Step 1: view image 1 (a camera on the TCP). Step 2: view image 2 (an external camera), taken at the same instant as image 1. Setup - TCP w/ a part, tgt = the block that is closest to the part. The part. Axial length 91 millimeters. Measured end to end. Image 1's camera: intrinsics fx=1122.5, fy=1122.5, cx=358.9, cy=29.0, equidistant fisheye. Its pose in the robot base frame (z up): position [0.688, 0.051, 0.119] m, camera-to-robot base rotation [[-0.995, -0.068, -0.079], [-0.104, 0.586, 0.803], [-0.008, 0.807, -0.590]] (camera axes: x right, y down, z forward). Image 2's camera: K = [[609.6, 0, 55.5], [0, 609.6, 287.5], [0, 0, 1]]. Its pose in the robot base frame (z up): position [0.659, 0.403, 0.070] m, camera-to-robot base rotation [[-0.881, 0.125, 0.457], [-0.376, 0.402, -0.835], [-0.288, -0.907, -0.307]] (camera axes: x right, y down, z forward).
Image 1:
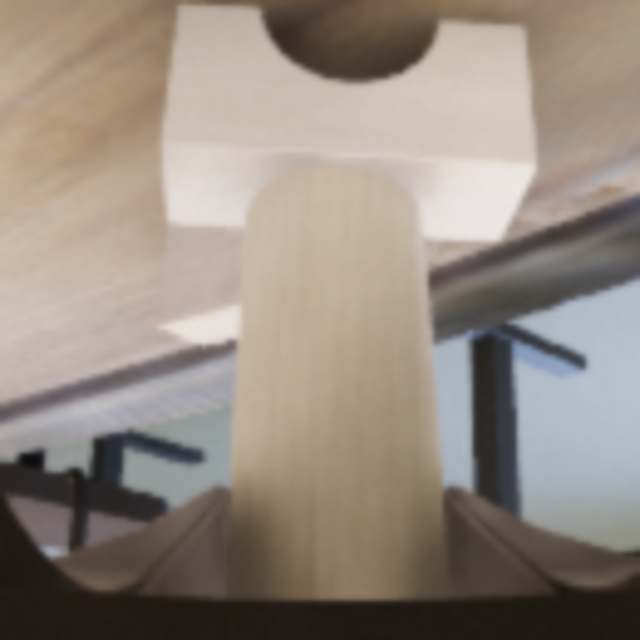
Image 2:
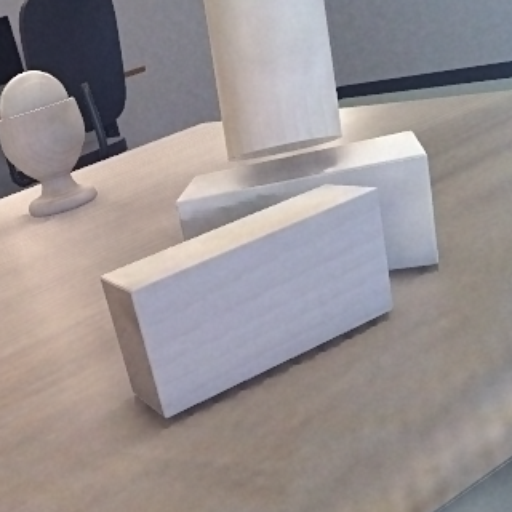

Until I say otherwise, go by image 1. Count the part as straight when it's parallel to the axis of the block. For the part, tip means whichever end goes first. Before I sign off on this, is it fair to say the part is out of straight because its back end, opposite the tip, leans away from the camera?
No
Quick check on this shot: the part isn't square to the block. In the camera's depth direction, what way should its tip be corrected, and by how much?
Toward the camera, 15°
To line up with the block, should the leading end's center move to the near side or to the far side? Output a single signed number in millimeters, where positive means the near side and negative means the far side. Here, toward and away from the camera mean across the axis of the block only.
0.1
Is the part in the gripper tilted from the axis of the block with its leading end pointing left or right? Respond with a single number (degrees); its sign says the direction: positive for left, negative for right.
1
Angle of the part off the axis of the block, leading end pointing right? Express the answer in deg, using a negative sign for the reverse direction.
-1
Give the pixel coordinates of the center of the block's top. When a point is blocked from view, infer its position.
(343, 198)
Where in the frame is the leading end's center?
(333, 225)
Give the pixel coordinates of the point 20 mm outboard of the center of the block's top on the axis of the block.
(341, 307)
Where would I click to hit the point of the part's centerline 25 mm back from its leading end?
(334, 346)
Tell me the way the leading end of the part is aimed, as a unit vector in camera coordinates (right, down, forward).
[-0.02, -0.62, 0.78]
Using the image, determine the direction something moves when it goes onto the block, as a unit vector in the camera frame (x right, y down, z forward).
[0.01, -0.81, 0.59]
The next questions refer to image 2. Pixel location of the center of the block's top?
(292, 165)
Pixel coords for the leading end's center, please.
(283, 149)
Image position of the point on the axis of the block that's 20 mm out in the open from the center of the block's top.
(280, 94)
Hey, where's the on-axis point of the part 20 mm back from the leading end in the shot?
(272, 76)
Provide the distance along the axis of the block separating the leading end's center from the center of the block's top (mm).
5.2 mm
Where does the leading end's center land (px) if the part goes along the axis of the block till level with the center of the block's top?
(286, 167)
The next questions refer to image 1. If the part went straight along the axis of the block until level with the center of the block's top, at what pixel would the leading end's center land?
(334, 198)
